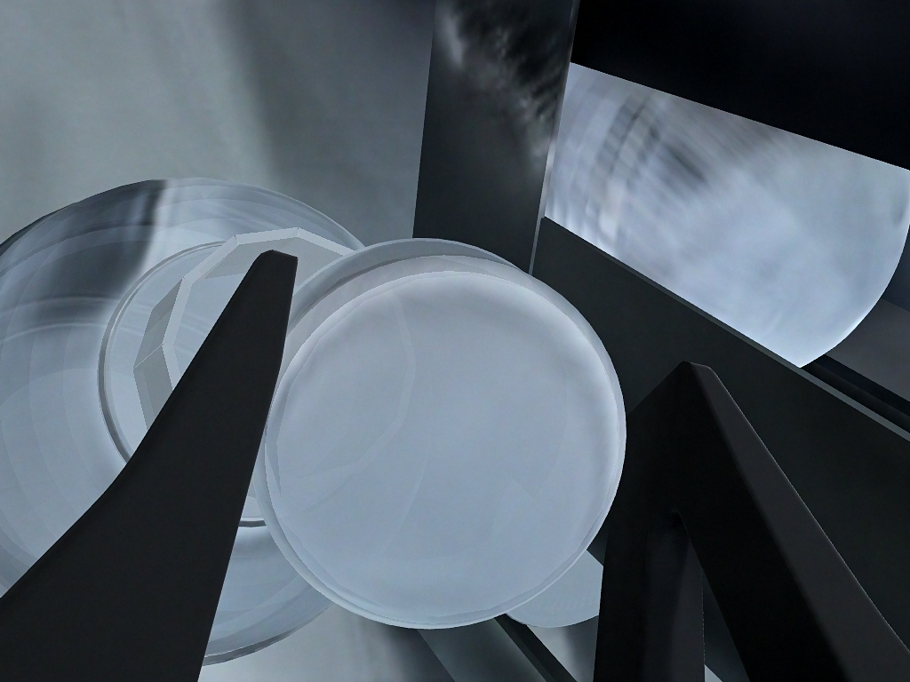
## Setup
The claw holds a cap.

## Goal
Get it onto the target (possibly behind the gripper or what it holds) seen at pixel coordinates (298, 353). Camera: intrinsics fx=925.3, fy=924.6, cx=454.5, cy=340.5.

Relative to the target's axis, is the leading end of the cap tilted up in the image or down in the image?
up
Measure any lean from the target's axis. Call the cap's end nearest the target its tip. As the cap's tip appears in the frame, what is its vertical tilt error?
Tip tilted up
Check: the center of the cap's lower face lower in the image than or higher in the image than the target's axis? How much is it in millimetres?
lower, 12.9 mm
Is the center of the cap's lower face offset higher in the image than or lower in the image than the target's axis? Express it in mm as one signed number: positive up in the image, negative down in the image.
-12.9
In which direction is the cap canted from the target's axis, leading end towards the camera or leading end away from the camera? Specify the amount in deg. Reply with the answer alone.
away, 24°
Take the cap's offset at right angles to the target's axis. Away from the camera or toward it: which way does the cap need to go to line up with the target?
toward
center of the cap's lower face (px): (421, 411)
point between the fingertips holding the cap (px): (478, 342)
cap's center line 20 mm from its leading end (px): (458, 452)
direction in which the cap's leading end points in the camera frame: [-0.22, -0.14, 0.97]
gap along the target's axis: 18.5 mm
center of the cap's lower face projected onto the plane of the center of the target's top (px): (358, 430)
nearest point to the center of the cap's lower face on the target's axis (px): (353, 323)
